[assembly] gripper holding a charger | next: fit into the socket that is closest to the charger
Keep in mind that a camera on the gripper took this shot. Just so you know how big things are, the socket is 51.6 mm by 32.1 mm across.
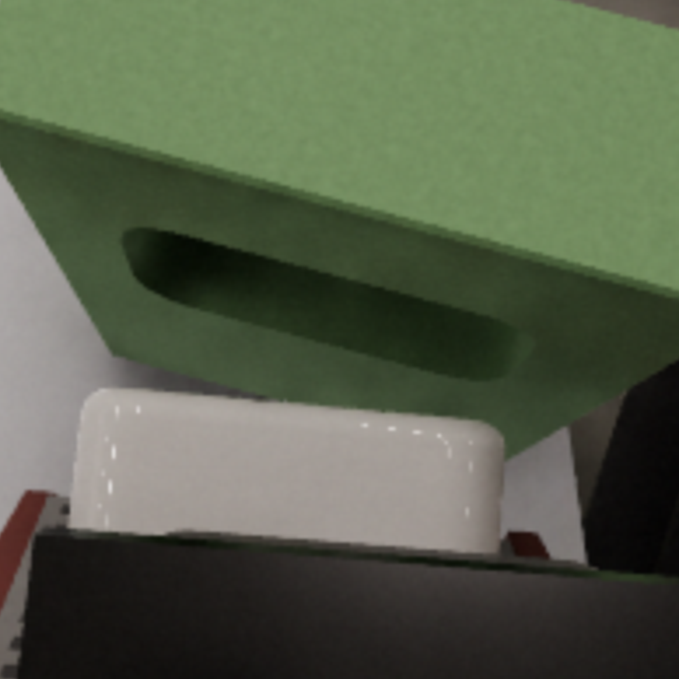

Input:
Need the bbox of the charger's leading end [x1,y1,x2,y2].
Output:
[73, 384, 515, 424]
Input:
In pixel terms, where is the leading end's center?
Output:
[297, 404]
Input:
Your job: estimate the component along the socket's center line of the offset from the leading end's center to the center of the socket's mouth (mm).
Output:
13
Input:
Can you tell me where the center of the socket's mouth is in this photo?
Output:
[322, 311]
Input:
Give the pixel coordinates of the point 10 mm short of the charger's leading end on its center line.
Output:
[289, 490]
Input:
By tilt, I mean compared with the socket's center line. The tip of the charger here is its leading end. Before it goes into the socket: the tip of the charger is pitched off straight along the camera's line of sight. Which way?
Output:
Toward the lens
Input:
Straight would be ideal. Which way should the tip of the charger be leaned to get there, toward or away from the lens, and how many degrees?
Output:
Away from the lens, 11°
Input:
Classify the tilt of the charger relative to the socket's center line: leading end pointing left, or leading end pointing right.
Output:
Left
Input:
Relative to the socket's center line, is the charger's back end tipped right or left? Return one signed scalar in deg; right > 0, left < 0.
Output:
10
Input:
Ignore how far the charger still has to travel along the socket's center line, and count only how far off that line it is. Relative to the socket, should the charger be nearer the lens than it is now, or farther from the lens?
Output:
Farther
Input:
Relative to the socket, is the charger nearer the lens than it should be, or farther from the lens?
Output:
Nearer
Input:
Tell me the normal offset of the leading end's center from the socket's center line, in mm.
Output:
6
